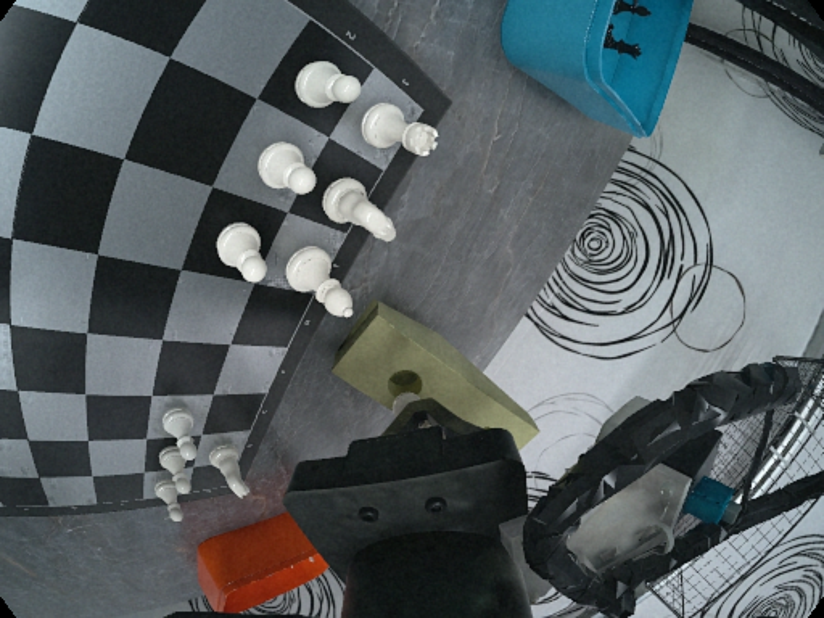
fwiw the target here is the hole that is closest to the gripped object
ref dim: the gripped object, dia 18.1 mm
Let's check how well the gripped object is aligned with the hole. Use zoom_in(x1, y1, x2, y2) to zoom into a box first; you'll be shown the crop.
zoom_in(330, 320, 500, 490)
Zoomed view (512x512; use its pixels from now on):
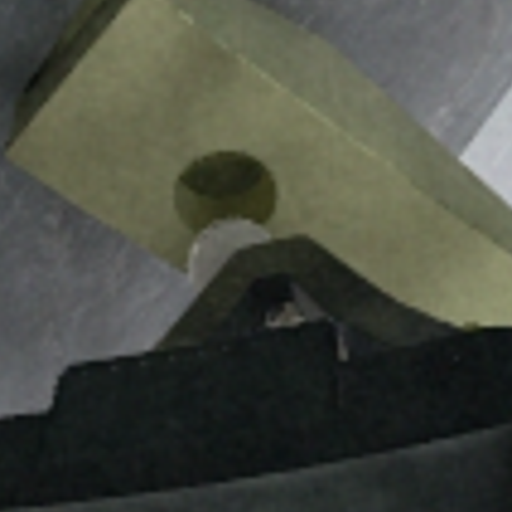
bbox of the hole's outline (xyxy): [173, 150, 277, 240]
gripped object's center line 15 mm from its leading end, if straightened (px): (230, 302)
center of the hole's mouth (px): (225, 197)
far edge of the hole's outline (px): (230, 240)

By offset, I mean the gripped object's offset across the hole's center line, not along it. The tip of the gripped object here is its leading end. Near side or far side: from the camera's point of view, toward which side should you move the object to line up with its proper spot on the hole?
Near side

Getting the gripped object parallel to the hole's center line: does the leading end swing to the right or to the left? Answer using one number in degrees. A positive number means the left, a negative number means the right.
-26.1

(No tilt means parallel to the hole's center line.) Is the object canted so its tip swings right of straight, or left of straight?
Left
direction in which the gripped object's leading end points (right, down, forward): [-0.50, -0.12, 0.86]
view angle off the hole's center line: 31.3°
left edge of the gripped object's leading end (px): (185, 270)
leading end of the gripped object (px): (225, 257)
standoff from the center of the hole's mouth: 6.4 mm
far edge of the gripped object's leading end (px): (232, 295)
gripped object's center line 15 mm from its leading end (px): (263, 285)
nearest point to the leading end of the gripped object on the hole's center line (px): (227, 214)

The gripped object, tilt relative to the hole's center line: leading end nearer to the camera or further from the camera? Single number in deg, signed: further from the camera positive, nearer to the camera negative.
7.7
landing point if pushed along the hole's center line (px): (223, 240)
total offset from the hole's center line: 10.3 mm
